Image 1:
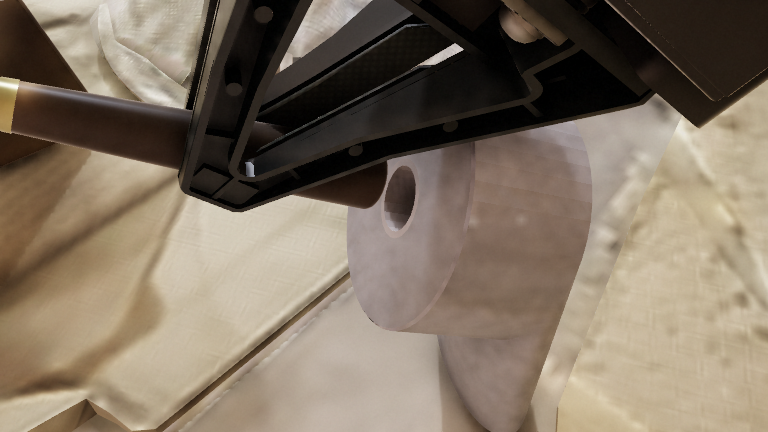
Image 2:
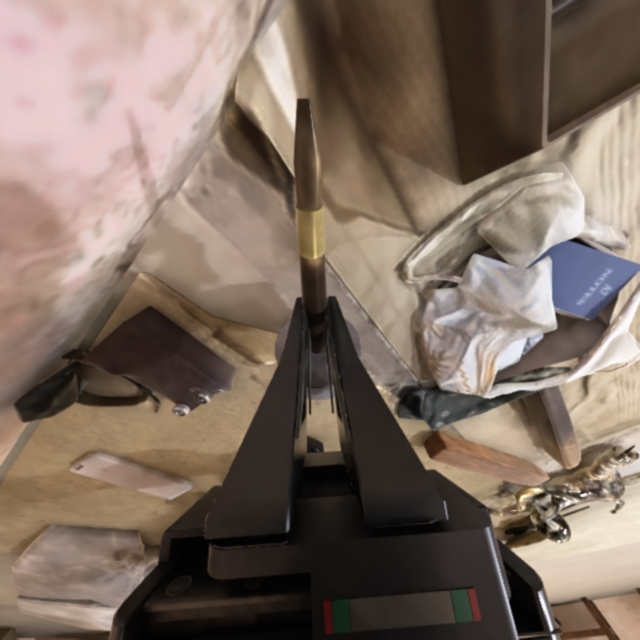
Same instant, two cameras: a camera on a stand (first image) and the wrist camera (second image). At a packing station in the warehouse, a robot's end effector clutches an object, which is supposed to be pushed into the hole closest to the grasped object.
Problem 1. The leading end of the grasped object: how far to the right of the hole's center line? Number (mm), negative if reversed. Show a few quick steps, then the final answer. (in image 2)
Leading end at x=317, y=344, hole at x=317, y=344
Gap along the axis ≈ 8.5 mm
Pushed straight in, it lands at x=317, y=351
Its miss has a component of 0.9 px left
Scale that way ≈ 1.46 px/mm
Offset = 0.9 / 1.46 = 0.6 mm
So: -0.6
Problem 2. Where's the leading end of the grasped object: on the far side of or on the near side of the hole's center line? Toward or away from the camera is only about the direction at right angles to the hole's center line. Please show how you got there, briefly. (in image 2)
Image 2: leading end at x=317, y=344, hole at x=317, y=344
Image 1: leading end at x=375, y=178, hole at x=399, y=198
Let g be the gap along the axis, d the offset away from image 2's camera, and s the offset to the right in image 2
s ≈ -0.6 mm
In image 2 it looks -0.6 mm out along the axis: 0.48 g + 0.88 d = -0.6
In image 1 it looks 5.8 mm out along the axis: 0.89 g + 0.31 d + 0.32 s = 5.8
Solving: g = 8.6 mm, d = -5.4 mm
So: near side
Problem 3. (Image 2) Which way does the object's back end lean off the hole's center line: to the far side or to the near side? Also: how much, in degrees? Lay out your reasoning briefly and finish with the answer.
If it were straight, the object would be seen about 29° from end-on
It's seen about 28° from end-on
Its back end leans 29 - 28 = 1° to the near side, so its leading end points to the far side
So: 1° to the near side
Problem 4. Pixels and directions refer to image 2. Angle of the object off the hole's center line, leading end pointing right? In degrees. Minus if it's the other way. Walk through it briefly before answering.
Leading end at x=317, y=344
50 mm back along its center line: x=313, y=291
If it were straight, that would be at x=313, y=290
The difference has a component of 0.7 px right
At about 2.27 px/mm, that's 0.7 / 2.27 = 0.3 mm
Its back end leans asin(0.3 / 50) = 0° that way
So: 0
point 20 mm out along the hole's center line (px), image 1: x=318, y=184
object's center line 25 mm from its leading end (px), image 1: x=266, y=156
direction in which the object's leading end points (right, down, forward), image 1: [0.89, 0.15, 0.43]
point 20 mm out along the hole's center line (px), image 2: x=316, y=328
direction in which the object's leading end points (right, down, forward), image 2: [0.02, 0.58, 0.82]
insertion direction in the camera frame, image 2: [0.02, 0.58, 0.81]
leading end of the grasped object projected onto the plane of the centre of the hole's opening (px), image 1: x=410, y=184
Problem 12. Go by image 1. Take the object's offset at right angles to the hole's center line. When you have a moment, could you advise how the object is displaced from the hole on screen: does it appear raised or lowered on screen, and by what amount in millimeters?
Raised, 3.5 mm
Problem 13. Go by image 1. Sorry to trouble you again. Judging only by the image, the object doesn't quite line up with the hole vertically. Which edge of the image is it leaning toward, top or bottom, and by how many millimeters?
Top, 3.5 mm
